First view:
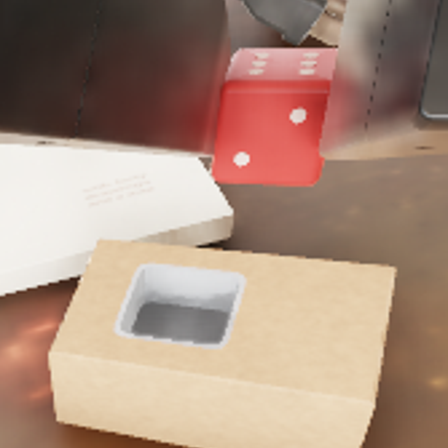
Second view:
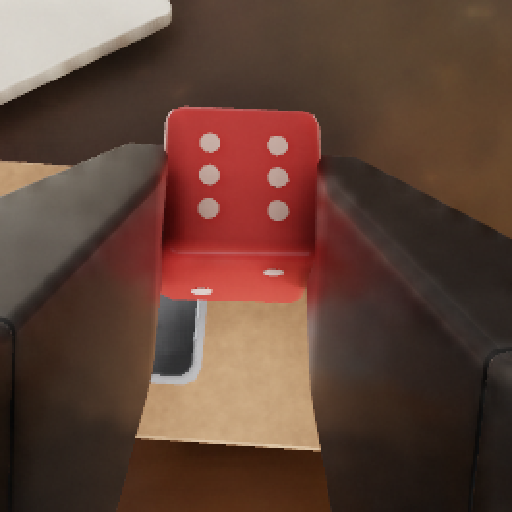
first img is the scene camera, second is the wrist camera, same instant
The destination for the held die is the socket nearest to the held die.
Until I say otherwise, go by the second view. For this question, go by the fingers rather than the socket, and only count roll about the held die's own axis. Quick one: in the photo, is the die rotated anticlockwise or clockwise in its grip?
It's rotated anticlockwise in its grip.
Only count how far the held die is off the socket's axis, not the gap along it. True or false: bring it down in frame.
True
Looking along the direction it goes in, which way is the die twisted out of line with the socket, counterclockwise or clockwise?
It's twisted 2° counterclockwise out of line.
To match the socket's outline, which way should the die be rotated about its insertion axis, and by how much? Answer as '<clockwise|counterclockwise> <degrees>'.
clockwise 2
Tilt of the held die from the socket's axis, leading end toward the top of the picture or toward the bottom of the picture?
down
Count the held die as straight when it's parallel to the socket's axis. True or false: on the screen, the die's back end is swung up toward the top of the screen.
True
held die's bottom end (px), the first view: [267, 165]
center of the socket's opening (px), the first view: [179, 304]
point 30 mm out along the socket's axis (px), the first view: [187, 147]
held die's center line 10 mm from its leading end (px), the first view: [278, 94]
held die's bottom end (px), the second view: [231, 232]
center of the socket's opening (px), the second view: [128, 296]
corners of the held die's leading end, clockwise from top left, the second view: [163, 161], [301, 167], [305, 307], [156, 302]
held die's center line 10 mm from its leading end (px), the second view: [240, 193]
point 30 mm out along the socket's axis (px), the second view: [121, 262]
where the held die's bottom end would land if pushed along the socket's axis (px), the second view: [218, 265]
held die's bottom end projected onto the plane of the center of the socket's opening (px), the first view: [249, 294]
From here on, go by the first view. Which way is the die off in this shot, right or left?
It's off to the right.
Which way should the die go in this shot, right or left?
It should go left.
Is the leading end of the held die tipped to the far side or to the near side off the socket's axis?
near side
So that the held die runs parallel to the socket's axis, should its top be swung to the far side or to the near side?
near side
